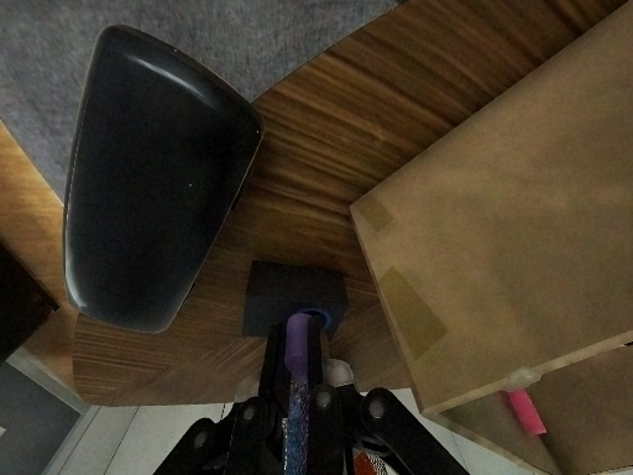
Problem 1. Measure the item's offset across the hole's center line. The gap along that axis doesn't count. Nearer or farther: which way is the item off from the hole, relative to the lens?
Nearer

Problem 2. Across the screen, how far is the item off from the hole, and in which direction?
6 mm to the left

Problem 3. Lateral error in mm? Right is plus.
-6 mm
